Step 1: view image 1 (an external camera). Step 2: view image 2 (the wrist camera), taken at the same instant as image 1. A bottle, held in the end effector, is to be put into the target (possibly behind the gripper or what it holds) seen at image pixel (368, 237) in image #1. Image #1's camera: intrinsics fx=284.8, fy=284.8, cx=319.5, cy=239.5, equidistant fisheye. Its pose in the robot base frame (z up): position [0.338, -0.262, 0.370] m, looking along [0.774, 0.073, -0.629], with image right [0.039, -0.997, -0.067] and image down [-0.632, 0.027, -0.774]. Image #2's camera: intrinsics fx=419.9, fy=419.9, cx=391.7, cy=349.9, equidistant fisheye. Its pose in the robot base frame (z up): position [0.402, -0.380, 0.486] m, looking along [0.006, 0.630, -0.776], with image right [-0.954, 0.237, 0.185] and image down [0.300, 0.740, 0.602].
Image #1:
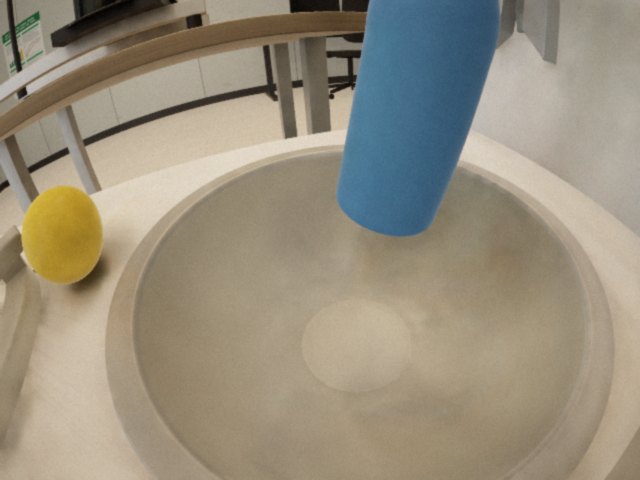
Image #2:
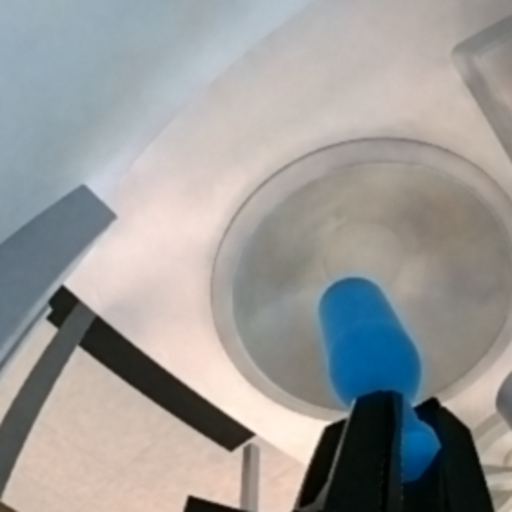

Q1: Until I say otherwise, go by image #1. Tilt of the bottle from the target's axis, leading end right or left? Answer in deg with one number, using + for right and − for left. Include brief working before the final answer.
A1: Leading end at (385,203)
50 mm back along its center line: (428,44)
If it were straight, that would be at (390,37)
The difference has a component of 37.8 px right
At about 4.02 px/mm, that's 37.8 / 4.02 = 9.4 mm
Its back end leans asin(9.4 / 50) = 11° that way, so its leading end points left
=> -11

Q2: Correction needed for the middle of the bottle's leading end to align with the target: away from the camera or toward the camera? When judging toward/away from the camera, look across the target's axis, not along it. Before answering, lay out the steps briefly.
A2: Image #1: leading end at (385,203), target at (368,237)
Image #2: leading end at (352,309), target at (380,309)
Let g be the gap along the axis, d the offset away from image #1's camera, and s the offset to the right in image #1
s ≈ 4.6 mm
In image #1 it looks 10.9 mm out along the axis: 0.78 g + 0.62 d - 0.02 s = 10.9
In image #2 it looks -12.1 mm across the axis (right is positive): -0.99 d + 0.15 s = -12.1
Solving: g = 3.8 mm, d = 12.9 mm
=> Toward

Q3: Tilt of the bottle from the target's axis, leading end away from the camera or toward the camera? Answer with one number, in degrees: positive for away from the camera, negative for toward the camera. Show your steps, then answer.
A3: If it were straight, the bottle would be seen about 58° from end-on
It's seen about 56° from end-on
Its back end leans 58 - 56 = 2° toward the camera, so its leading end points away from the camera
=> +2
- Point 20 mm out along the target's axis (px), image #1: (370,175)
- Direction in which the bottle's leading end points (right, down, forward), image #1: [-0.11, 0.71, 0.69]
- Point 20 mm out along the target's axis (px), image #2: (387,333)
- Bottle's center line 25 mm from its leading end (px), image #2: (360,331)
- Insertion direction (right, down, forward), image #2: [-0.18, -0.60, 0.78]
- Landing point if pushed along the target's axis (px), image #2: (351,305)
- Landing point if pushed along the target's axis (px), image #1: (384,213)

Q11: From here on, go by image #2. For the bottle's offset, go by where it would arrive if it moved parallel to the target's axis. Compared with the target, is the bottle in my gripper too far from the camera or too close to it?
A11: It's too close to the camera.

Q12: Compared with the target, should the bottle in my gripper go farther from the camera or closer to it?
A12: It should go farther from the camera.
